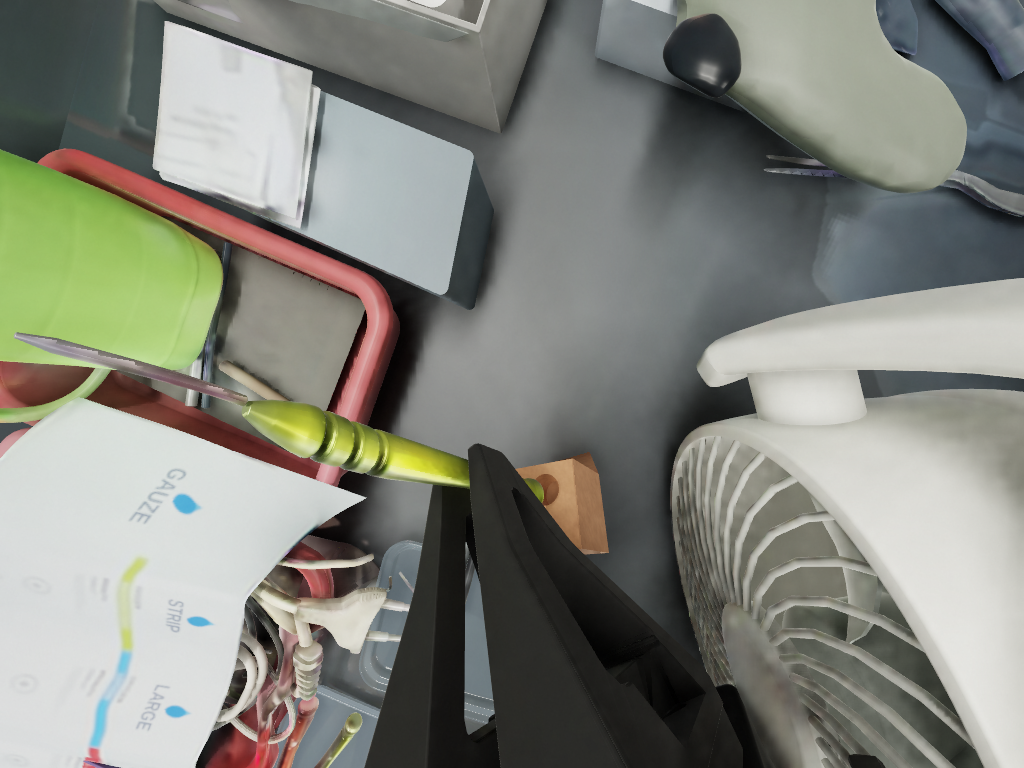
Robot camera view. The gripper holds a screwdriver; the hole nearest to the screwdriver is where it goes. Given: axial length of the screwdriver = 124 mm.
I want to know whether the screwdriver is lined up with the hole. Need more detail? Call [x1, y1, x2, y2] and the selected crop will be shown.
[490, 450, 590, 550]
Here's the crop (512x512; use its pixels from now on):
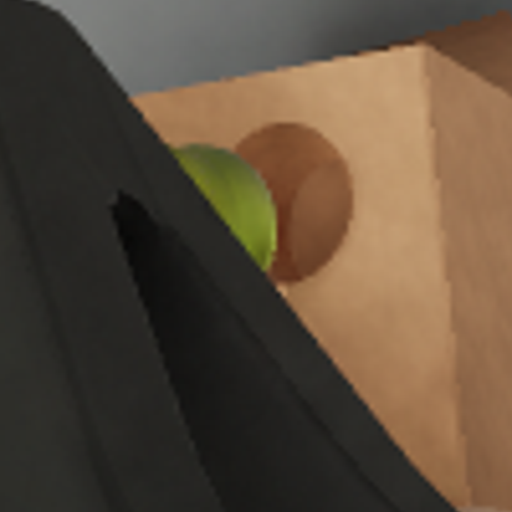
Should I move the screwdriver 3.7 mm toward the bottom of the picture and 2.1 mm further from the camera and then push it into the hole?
No. That move goes the wrong way. Move the screwdriver 3.7 mm toward the top of the picture and 2.1 mm further from the camera. Then guide it straight in.
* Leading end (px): (216, 234)
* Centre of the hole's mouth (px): (280, 202)
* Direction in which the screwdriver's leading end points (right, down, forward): [0.51, 0.35, 0.78]
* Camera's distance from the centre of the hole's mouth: 15.7 cm
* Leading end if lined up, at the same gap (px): (208, 174)
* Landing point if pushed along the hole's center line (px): (289, 259)
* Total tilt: 2°
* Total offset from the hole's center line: 4.2 mm
